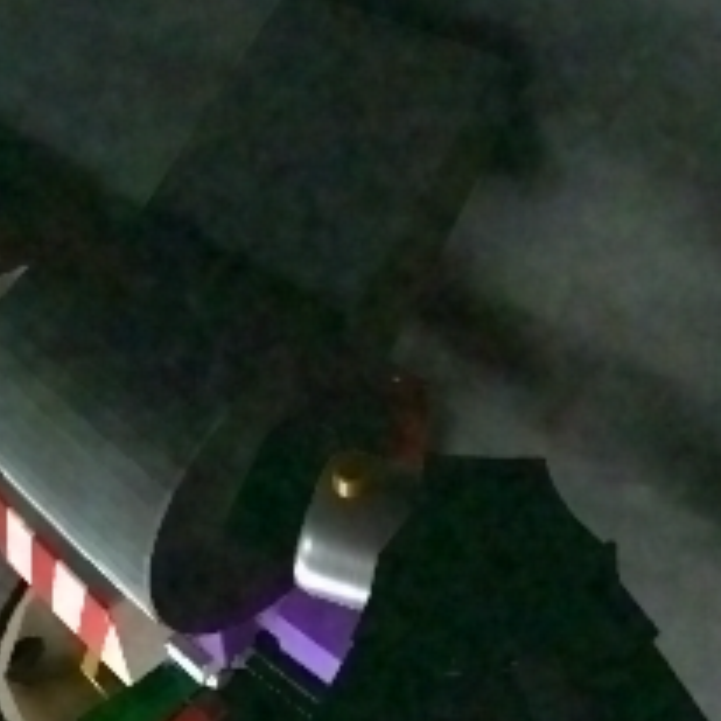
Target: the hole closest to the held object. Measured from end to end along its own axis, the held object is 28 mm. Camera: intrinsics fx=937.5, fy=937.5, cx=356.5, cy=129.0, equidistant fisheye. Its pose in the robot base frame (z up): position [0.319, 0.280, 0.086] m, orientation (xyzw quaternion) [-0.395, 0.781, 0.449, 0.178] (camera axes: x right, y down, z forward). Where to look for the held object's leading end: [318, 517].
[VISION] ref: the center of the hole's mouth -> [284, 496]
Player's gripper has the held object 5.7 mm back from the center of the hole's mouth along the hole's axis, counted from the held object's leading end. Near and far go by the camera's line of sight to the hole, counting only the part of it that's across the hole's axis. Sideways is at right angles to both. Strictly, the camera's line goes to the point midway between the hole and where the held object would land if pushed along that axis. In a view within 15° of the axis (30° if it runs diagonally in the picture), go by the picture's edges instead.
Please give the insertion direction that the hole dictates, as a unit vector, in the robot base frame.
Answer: [0.69, 0.73, 0.00]
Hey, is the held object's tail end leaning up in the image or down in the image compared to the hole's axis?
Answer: Up
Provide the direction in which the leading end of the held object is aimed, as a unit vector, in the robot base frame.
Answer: [0.73, 0.59, 0.35]
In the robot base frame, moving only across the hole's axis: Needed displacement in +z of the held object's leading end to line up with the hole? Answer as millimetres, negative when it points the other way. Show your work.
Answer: Move down in the image ≈ 0.3 mm, along [-0.19, 0.18, 0.97]
Move away from the camera ≈ 0.1 mm, along [-0.70, 0.66, -0.26]
z: 0.3 × 0.97 + 0.1 × -0.26 = 0.3 mm
Answer: 0.3
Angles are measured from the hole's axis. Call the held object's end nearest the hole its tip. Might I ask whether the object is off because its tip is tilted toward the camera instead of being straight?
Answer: Yes
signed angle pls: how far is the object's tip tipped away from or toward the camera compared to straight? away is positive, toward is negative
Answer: -13°
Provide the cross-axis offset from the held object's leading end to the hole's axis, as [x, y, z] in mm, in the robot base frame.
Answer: [-0.1, 0.1, 0.2]
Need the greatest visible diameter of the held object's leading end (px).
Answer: 148
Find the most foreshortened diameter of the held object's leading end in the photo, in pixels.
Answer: 28
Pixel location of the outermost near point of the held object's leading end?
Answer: [307, 503]
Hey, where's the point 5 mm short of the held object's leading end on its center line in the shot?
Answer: [356, 529]
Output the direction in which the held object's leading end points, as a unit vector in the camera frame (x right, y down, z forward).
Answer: [-0.95, -0.20, 0.25]
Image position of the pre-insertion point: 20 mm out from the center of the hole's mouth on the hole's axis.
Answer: [406, 579]
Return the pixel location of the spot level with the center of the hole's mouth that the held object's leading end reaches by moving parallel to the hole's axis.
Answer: [285, 494]
